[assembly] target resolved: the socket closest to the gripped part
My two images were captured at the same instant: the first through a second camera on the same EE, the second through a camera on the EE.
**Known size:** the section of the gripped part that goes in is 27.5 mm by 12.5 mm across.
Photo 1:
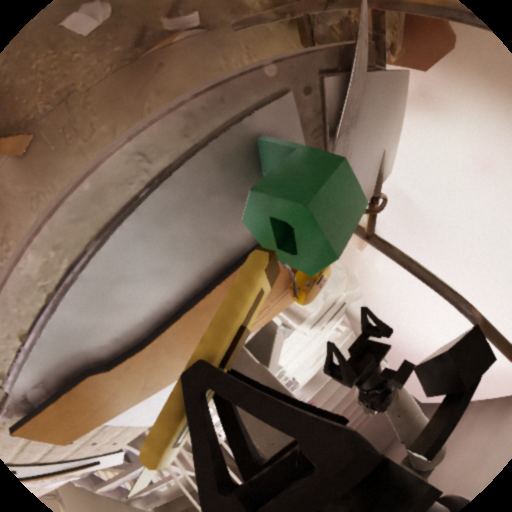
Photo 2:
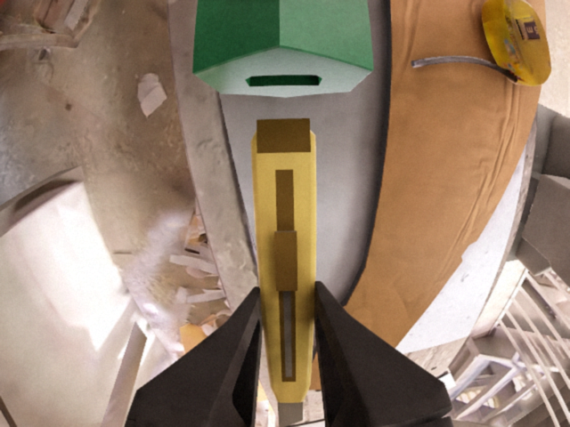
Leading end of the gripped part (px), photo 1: (269, 259)
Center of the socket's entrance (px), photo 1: (284, 237)
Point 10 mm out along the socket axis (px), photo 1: (276, 247)
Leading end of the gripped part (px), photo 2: (283, 122)
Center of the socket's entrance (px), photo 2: (283, 80)
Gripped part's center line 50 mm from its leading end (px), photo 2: (285, 236)
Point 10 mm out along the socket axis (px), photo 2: (283, 101)
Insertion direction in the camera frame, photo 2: [-0.01, -0.97, -0.26]
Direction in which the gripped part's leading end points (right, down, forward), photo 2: [-0.02, -1.00, -0.08]
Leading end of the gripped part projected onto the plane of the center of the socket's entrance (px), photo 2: (282, 79)
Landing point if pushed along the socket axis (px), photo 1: (286, 238)

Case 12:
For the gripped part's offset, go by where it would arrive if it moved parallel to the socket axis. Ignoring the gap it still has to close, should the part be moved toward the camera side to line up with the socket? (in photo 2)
No

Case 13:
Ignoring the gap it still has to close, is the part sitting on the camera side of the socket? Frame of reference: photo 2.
Yes

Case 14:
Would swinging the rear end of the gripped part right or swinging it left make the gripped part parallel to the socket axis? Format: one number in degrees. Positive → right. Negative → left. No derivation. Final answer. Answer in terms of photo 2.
-1

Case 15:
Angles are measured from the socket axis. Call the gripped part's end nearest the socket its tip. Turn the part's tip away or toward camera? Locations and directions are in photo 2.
toward

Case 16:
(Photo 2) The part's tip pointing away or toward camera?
away

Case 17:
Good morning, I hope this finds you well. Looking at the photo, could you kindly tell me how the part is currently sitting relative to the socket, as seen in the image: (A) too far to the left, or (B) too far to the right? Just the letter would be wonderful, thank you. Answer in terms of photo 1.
B

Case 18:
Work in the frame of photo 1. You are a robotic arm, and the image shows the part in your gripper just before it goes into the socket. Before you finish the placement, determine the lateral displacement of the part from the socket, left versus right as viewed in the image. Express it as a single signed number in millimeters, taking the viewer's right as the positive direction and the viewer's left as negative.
+1.2 mm
